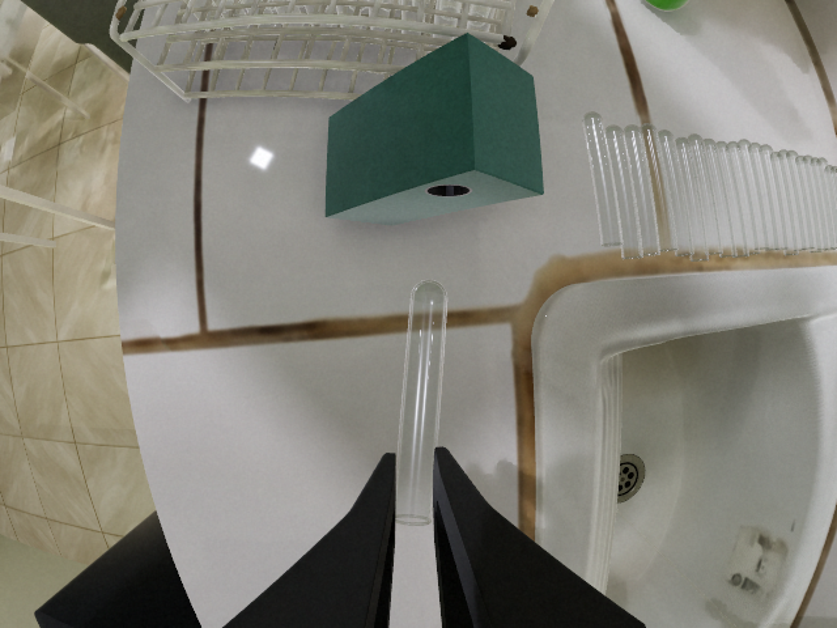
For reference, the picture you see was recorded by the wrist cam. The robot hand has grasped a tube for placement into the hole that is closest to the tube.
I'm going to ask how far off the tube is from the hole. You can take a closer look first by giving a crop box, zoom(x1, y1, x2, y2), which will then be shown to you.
zoom(290, 130, 630, 470)
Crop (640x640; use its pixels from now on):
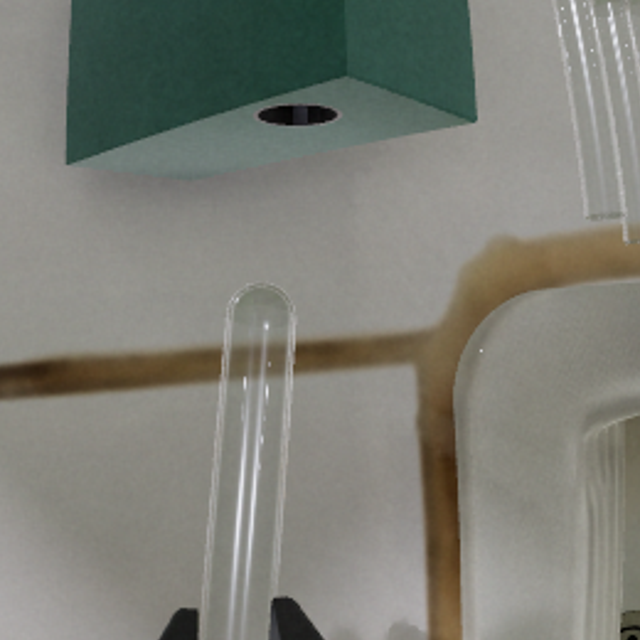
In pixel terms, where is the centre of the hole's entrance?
(297, 115)
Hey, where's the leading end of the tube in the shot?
(263, 284)
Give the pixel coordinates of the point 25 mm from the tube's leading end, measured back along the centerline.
(252, 434)
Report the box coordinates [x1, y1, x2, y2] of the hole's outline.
[257, 104, 337, 125]
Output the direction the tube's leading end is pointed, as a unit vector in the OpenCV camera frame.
[0.08, -0.96, 0.28]
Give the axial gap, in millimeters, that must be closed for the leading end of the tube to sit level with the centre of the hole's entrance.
29 mm
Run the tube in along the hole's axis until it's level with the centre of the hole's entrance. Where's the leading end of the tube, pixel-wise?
(261, 113)
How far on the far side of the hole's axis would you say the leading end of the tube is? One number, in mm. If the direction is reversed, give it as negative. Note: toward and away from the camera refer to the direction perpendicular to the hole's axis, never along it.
-2
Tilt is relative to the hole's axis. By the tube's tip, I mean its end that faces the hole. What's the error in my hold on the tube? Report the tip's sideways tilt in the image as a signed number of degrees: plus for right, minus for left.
4°
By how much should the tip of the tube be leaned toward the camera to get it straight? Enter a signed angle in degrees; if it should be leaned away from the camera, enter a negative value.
18°
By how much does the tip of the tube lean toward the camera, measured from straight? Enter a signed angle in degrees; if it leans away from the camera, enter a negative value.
-18°
